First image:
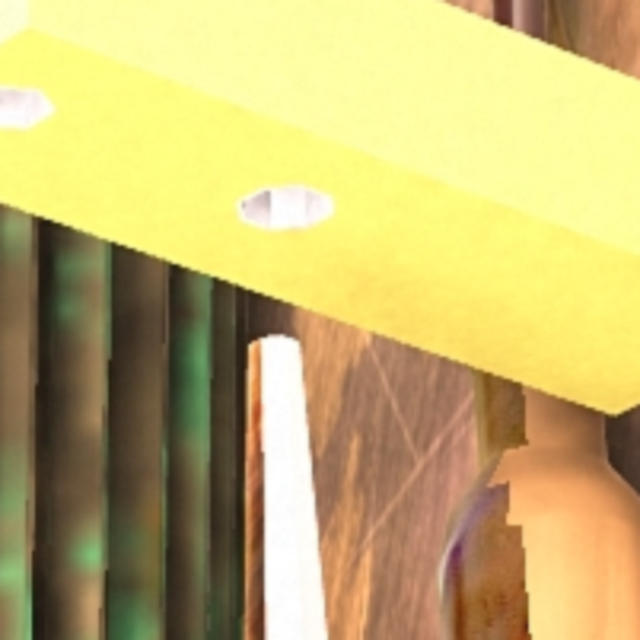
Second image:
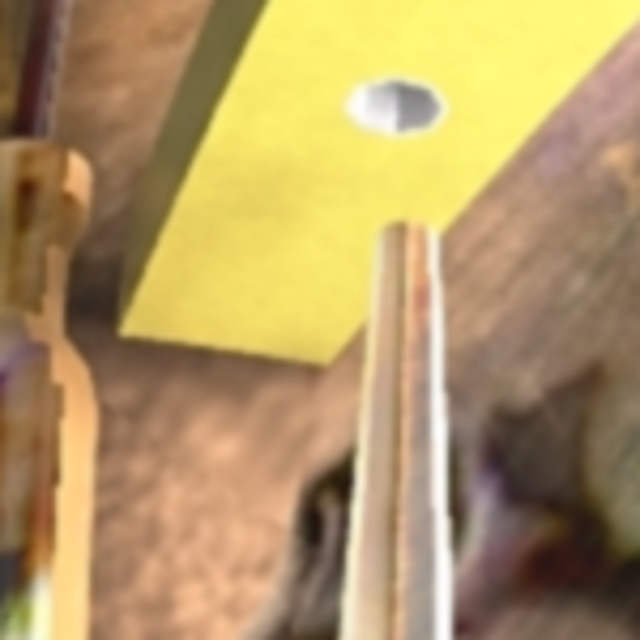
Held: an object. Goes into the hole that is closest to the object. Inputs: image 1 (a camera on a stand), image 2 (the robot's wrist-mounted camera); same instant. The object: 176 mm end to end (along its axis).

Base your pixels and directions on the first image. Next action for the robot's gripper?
Move the object 1.8 mm right and 2.3 mm away from the camera. Then slide it straight in.
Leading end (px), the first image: (274, 347)
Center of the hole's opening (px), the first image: (285, 208)
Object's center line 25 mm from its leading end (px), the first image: (283, 559)
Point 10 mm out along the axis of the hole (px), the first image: (288, 288)
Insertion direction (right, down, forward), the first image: [-0.05, -0.89, 0.45]
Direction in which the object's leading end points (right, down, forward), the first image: [-0.05, -0.89, 0.45]
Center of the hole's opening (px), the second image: (396, 107)
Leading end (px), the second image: (407, 235)
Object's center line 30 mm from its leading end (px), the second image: (399, 514)
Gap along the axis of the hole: 18.2 mm
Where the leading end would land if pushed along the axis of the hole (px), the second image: (410, 94)
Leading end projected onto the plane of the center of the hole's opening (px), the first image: (268, 199)
